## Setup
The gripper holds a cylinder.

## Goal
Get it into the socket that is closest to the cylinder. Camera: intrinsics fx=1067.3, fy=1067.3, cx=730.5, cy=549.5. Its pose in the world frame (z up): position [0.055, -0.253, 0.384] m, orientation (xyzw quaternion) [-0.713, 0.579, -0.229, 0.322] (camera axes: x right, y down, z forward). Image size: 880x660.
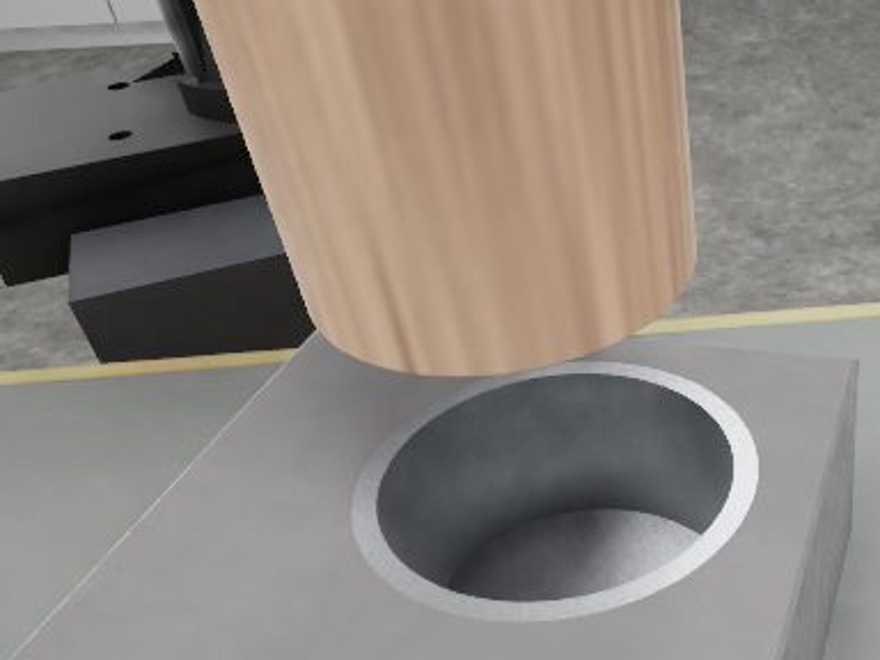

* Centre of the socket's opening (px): [556, 473]
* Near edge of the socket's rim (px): [582, 596]
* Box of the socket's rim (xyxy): [376, 373, 734, 601]
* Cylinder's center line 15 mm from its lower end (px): [477, 136]
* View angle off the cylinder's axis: 62 deg
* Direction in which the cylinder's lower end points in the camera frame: [0.04, 0.71, 0.70]
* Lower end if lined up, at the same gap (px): [516, 274]
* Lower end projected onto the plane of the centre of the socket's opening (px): [546, 464]

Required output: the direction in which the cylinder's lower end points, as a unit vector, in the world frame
[0.02, 0.01, -1.00]

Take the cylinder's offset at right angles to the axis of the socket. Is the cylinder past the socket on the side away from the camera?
Yes

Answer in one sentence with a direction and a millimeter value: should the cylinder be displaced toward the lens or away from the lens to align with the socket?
It should be displaced 2.3 mm toward the lens.

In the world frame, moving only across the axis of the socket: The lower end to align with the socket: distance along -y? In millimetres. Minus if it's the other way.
2.0

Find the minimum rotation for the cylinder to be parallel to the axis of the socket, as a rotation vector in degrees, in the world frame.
[0, 1, 0]

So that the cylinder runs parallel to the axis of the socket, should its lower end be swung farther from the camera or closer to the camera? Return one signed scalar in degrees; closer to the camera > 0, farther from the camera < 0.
1

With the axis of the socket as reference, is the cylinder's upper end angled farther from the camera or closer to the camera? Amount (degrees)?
1 deg closer

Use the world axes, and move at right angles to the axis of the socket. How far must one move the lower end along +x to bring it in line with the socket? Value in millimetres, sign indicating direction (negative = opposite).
-1.6
